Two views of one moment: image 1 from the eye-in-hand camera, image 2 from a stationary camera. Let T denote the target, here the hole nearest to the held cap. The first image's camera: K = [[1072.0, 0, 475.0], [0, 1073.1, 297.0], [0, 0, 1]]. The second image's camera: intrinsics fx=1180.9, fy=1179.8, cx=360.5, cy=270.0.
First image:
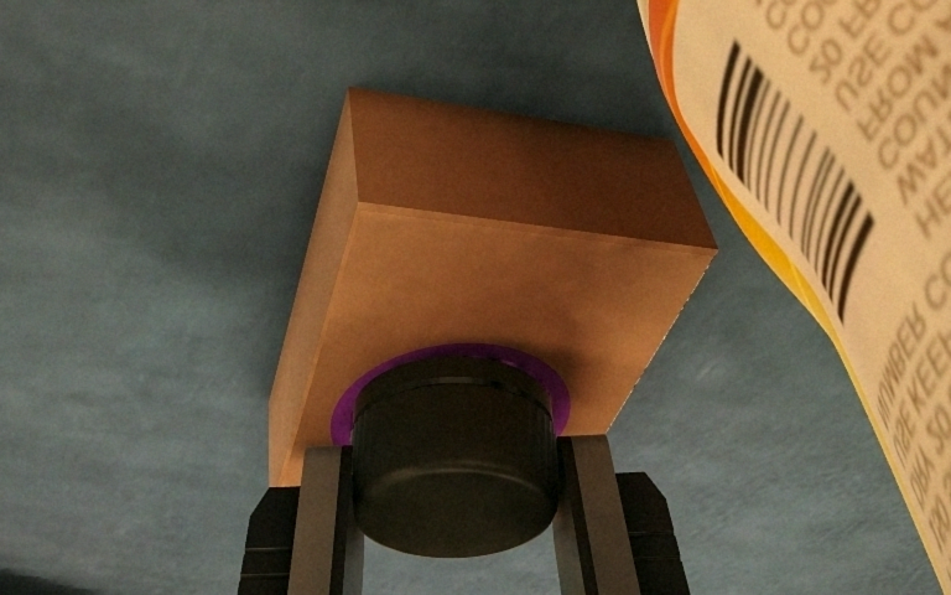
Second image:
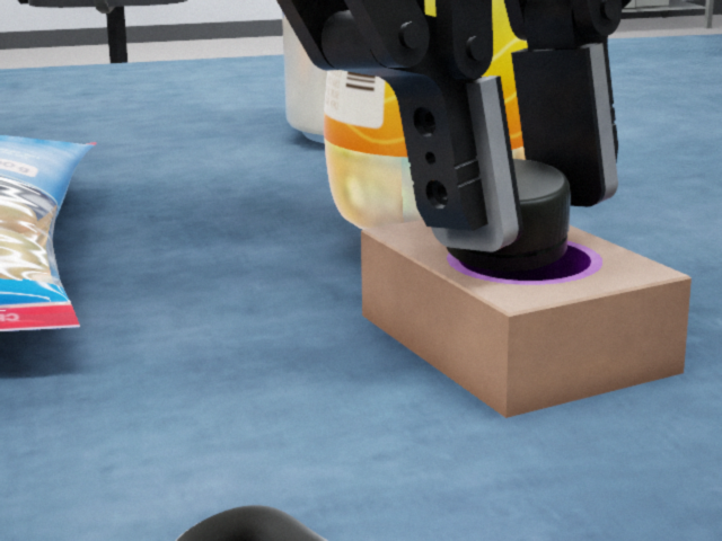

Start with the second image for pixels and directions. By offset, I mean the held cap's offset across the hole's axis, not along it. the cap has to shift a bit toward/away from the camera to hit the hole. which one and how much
toward, 3.6 mm
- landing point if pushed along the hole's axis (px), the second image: [505, 253]
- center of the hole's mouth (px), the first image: [451, 422]
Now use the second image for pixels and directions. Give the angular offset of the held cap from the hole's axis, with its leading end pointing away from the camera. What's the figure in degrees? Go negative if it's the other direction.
+7.9
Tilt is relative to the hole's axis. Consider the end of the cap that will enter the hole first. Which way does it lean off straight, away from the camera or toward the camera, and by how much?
Away from the camera, 7.9°
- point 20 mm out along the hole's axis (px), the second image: [526, 176]
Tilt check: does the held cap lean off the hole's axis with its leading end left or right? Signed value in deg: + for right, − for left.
+0.1
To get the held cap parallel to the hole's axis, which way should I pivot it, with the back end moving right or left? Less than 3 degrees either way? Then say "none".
none
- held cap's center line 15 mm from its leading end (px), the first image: [454, 503]
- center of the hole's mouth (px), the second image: [524, 258]
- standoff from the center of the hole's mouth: 2.1 mm
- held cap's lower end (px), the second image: [506, 245]
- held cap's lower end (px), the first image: [452, 410]
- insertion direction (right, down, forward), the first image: [-0.13, -0.72, 0.68]
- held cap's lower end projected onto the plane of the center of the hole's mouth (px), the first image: [451, 399]
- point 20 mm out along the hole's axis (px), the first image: [468, 538]
